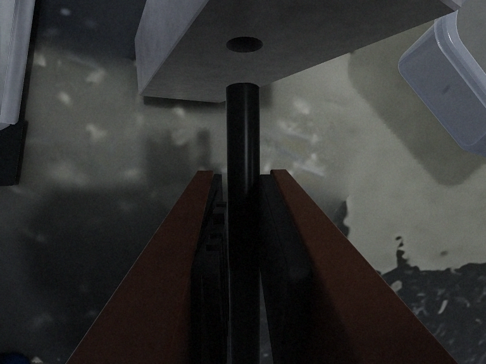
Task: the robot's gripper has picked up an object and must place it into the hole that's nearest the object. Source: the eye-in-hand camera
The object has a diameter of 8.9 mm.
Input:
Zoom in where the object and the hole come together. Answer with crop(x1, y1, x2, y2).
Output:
crop(130, 0, 390, 260)
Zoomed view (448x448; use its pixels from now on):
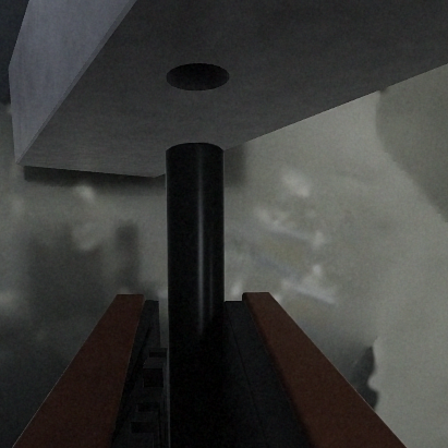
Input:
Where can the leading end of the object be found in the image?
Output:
[194, 149]
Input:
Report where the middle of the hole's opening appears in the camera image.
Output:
[197, 78]
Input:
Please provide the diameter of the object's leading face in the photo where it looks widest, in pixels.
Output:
59 px
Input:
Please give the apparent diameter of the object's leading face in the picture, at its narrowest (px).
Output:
17 px
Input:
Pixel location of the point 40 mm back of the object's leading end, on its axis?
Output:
[197, 404]
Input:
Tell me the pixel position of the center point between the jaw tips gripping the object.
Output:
[193, 372]
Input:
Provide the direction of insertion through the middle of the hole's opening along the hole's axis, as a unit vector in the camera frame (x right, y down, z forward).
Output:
[-0.01, -0.99, -0.15]
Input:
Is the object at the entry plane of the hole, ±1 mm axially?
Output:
No
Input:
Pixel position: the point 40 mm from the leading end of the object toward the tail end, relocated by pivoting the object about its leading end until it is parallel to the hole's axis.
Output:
[198, 402]
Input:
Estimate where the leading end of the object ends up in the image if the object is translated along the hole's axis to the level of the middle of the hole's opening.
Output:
[193, 61]
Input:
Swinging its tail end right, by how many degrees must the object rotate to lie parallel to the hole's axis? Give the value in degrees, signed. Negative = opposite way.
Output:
0
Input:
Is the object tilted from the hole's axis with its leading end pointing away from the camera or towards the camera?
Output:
Away
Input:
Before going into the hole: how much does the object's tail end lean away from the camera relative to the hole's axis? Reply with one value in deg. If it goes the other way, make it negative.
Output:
-2
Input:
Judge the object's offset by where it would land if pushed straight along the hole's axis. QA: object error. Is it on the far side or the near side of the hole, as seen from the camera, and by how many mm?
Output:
Near side, 5.9 mm
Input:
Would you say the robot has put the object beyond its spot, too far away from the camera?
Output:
No
